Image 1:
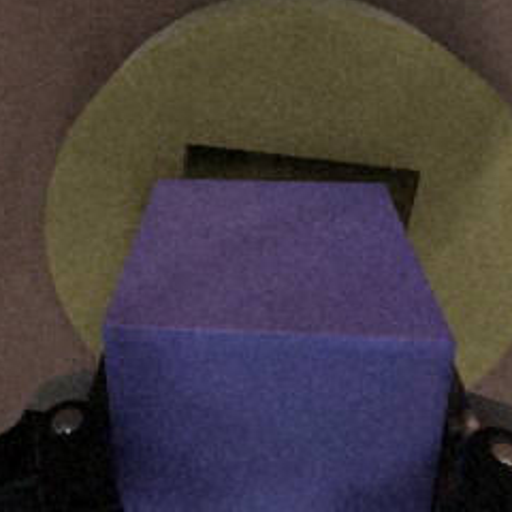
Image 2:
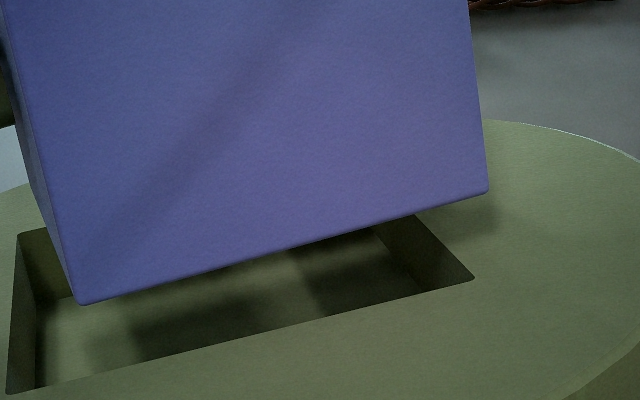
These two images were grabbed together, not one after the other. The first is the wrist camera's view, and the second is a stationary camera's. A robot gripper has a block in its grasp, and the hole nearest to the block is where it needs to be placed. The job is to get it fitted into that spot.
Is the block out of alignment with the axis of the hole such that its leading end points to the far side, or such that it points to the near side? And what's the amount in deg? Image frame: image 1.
0°
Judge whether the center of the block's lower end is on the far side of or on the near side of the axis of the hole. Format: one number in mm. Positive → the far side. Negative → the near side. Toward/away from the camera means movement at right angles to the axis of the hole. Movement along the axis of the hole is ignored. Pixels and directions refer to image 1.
0.1
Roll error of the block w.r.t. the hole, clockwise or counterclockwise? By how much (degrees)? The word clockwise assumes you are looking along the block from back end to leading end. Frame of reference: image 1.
7° counterclockwise
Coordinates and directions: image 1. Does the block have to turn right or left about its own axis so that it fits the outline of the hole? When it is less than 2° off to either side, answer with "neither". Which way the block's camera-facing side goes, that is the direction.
right
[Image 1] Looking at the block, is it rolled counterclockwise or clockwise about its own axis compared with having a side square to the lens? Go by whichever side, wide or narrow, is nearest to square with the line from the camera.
clockwise
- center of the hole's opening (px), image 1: [285, 258]
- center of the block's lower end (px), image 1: [266, 277]
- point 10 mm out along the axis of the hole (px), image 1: [286, 278]
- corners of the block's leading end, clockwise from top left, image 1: [156, 177], [384, 181], [367, 368], [167, 357]
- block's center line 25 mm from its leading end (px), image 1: [267, 336]
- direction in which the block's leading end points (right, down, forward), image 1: [0.11, -0.35, 0.93]
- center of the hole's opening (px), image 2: [215, 253]
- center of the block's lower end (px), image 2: [237, 192]
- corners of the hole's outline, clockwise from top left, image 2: [17, 233], [357, 156], [477, 279], [4, 396]
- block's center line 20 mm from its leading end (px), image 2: [213, 71]
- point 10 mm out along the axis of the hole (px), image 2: [203, 195]
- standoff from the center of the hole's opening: 8.9 mm
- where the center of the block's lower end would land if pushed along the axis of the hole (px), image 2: [247, 243]
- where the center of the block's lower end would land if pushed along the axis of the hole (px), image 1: [266, 259]
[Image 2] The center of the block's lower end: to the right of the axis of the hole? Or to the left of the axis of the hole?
right
